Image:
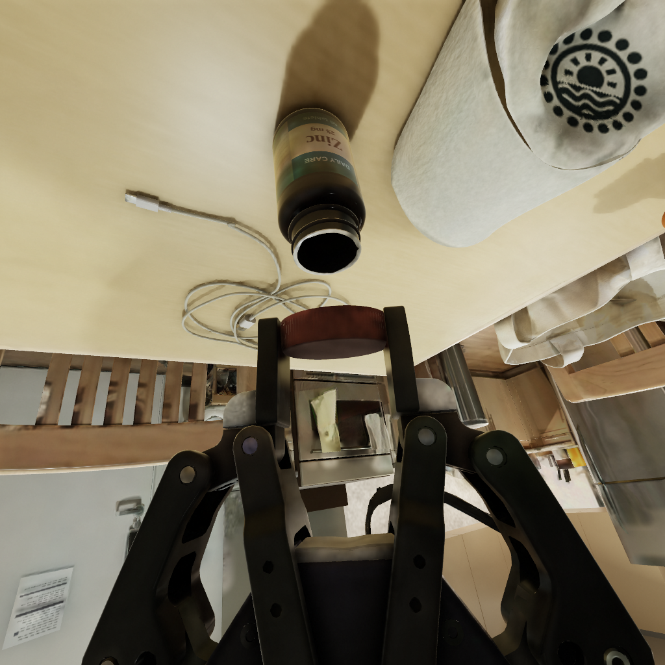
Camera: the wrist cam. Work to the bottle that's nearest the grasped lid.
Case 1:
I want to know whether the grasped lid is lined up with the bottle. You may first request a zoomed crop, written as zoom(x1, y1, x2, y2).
zoom(150, 120, 460, 430)
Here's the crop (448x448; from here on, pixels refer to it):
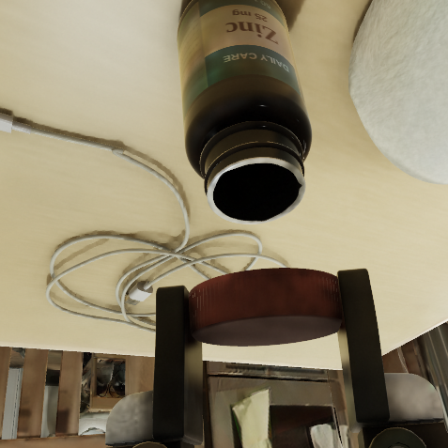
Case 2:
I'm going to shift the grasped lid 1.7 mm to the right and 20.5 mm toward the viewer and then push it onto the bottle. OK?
No. That move goes the wrong way. Tilt the grasped lid's back end 4 degrees to the right and 12 degrees toward the viewer, pivoting on its leading end. Shift the grasped lid 1.7 mm to the right and 20.5 mm away from the viewer. Then slide it straight on.
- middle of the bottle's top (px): (256, 194)
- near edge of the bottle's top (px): (251, 159)
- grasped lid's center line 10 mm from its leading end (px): (268, 329)
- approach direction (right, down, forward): [-0.13, -0.89, 0.44]
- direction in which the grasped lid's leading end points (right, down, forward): [-0.07, -0.97, 0.24]
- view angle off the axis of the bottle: 51 degrees
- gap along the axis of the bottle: 49.7 mm
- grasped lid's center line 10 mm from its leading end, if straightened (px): (271, 327)
